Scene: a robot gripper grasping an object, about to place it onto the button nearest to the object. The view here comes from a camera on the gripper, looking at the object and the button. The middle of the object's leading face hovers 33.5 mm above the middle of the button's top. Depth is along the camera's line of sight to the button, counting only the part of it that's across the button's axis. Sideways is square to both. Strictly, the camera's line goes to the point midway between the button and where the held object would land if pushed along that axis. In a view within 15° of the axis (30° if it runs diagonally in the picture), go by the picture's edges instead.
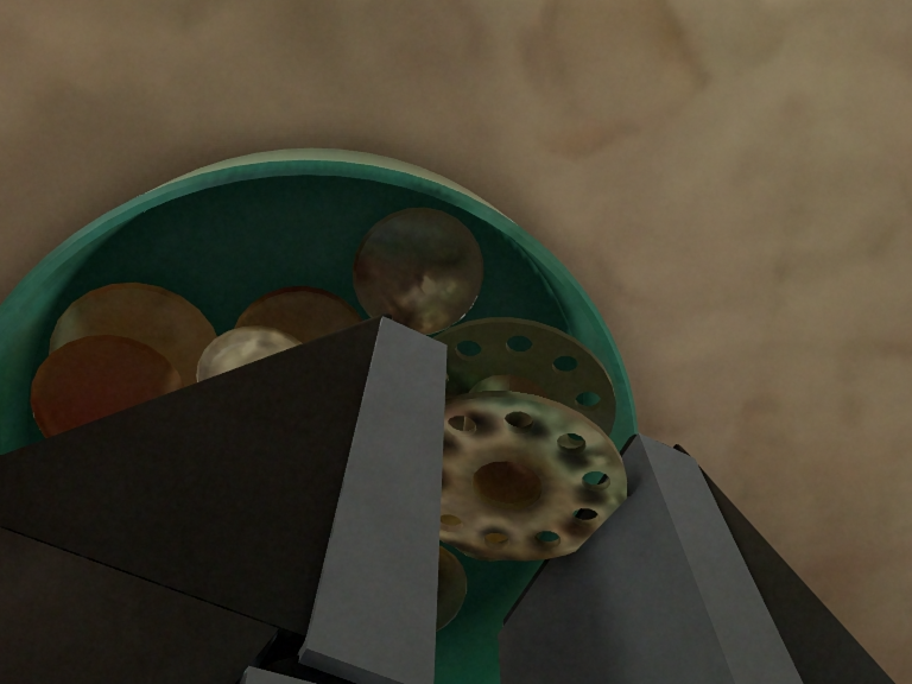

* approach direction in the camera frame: [-0.16, -0.34, 0.93]
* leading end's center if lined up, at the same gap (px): (461, 366)
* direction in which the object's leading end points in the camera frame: [0.11, -0.60, 0.79]

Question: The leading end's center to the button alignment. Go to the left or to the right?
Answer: left

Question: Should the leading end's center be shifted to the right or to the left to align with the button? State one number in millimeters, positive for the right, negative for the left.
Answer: -2.5
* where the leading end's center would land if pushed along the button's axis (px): (454, 302)

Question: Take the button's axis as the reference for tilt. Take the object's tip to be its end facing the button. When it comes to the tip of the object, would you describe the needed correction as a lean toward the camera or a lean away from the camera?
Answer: Away

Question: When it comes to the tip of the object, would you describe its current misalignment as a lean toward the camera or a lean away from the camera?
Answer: Toward
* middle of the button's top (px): (419, 275)
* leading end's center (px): (509, 402)
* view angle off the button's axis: 16°
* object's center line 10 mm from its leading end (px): (502, 477)

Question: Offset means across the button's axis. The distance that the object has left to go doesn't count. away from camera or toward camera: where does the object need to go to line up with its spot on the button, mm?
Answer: toward camera, 5.6 mm

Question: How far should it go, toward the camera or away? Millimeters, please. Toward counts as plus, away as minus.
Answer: +5.6 mm
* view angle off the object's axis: 41°

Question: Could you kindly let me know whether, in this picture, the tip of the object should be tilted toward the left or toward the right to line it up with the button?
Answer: The tip should be tilted toward the left.

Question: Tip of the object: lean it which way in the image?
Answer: Left
